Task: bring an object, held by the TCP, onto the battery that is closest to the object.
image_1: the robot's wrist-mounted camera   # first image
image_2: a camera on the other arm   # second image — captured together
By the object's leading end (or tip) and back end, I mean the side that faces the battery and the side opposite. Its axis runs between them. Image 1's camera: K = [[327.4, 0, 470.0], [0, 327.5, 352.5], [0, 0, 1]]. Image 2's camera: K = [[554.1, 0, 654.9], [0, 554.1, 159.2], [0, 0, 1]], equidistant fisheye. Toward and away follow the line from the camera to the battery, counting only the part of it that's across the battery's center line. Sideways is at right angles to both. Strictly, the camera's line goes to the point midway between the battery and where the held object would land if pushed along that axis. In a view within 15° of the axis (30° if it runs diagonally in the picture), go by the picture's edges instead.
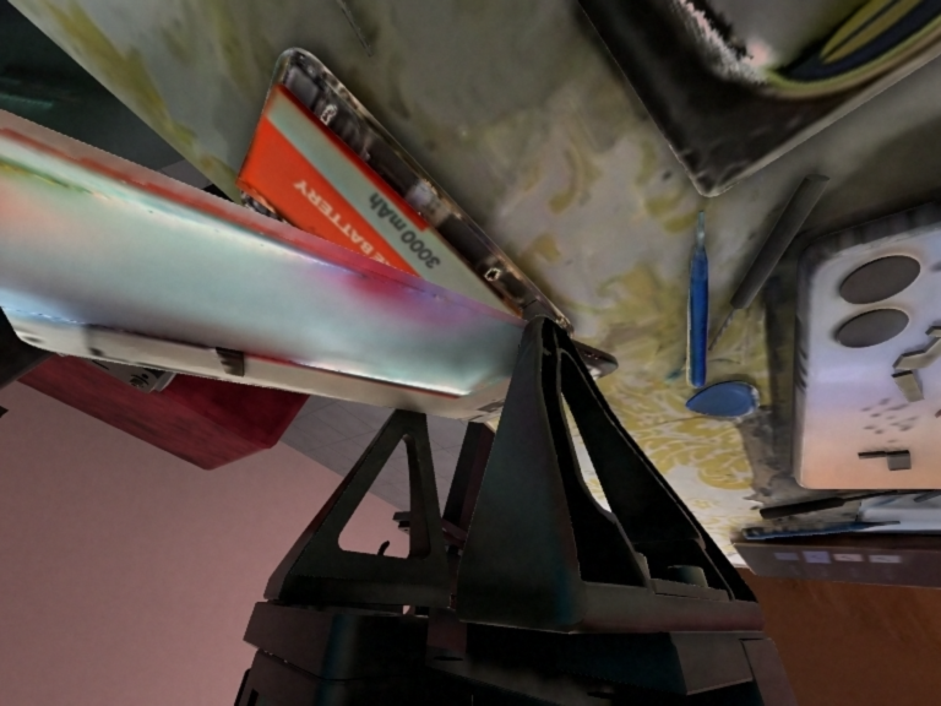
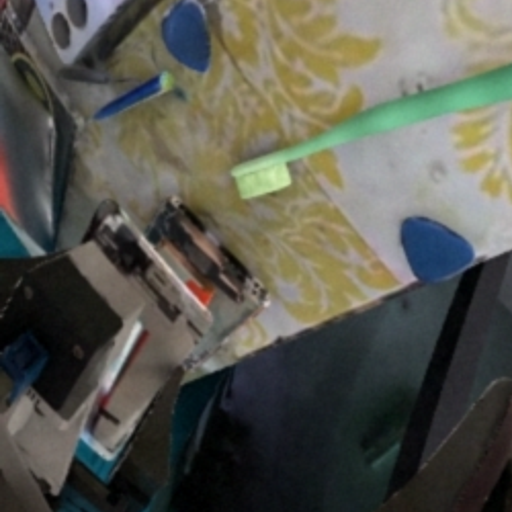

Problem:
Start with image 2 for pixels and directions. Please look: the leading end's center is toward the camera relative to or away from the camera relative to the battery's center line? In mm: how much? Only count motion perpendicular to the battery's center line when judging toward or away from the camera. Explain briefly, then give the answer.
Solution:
Image 2: leading end at (102, 347), battery at (164, 312)
Image 1: leading end at (391, 349), battery at (386, 254)
Let g be the gap along the axis, d the offset away from image 2's camera, and s the offset downward in image 2
s ≈ -16.3 mm
In image 2 it looks 40.9 mm out along the axis: 0.91 g + 0.41 d + 0.01 s = 40.9
In image 1 it looks 19.0 mm across the axis (right is positive): -1.0 d - 0.06 s = 19.0
Solving: g = 53.2 mm, d = -18.0 mm
Answer: Toward, 18.0 mm
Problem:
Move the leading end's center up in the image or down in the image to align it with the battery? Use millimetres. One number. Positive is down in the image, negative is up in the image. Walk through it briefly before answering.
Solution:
Leading end at (102, 347), battery at (164, 312)
Gap along the axis ≈ 52.9 mm
Pushed straight on, it lands at (152, 283)
Its miss has a component of 27.2 px up in the image
Scale that way ≈ 1.67 px/mm
Offset = 27.2 / 1.67 = 16.3 mm
Answer: +16.3
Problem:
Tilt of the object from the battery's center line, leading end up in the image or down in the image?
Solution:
Down
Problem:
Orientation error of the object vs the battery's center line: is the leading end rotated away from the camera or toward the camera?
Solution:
Away
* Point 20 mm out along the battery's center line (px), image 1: (366, 279)
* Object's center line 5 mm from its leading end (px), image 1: (391, 362)
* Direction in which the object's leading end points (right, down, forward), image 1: [-0.10, -0.87, 0.48]
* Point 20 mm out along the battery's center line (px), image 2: (146, 335)
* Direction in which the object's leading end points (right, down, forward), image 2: [-0.32, -0.23, 0.92]
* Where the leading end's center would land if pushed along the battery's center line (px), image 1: (439, 263)
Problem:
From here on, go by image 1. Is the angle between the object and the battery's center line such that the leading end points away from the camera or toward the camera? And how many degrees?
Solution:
Toward, 1°
